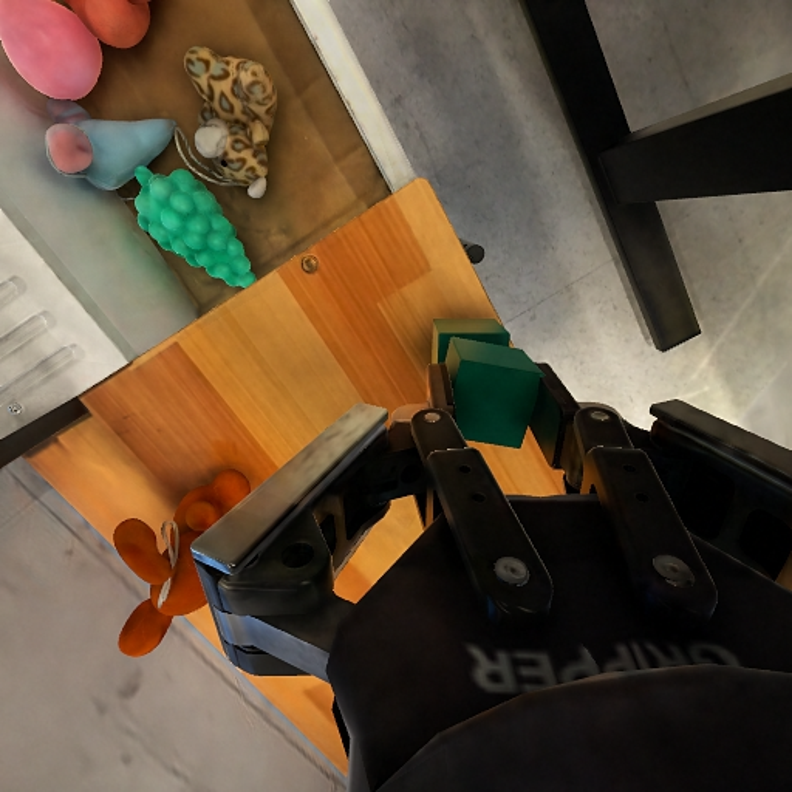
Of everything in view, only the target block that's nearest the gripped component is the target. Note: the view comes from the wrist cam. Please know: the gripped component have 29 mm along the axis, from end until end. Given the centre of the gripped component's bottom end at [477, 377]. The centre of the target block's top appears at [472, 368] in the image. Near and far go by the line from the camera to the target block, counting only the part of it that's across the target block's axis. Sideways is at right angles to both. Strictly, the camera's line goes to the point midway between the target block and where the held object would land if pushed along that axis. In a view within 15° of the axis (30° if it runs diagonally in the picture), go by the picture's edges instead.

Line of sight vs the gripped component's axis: 23°

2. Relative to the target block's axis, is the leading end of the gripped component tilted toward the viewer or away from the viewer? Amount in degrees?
1° toward

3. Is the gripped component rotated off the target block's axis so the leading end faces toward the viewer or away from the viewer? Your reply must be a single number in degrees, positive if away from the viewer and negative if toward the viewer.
-1

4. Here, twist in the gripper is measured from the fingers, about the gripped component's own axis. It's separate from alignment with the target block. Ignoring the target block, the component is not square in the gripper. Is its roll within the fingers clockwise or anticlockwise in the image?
Clockwise
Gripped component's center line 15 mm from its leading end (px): [484, 391]
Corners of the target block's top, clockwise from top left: [438, 333], [511, 332], [504, 401], [435, 401]

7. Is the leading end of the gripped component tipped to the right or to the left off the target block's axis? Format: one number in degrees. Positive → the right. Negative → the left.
0
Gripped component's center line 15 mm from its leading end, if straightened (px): [484, 390]
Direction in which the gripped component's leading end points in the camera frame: [0.00, -0.39, 0.92]

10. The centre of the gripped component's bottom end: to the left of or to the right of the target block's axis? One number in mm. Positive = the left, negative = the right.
0
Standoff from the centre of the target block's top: 7 mm

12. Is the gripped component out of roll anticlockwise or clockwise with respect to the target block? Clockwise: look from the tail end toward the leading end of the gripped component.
Clockwise

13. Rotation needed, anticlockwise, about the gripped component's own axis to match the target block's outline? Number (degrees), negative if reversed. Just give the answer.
10
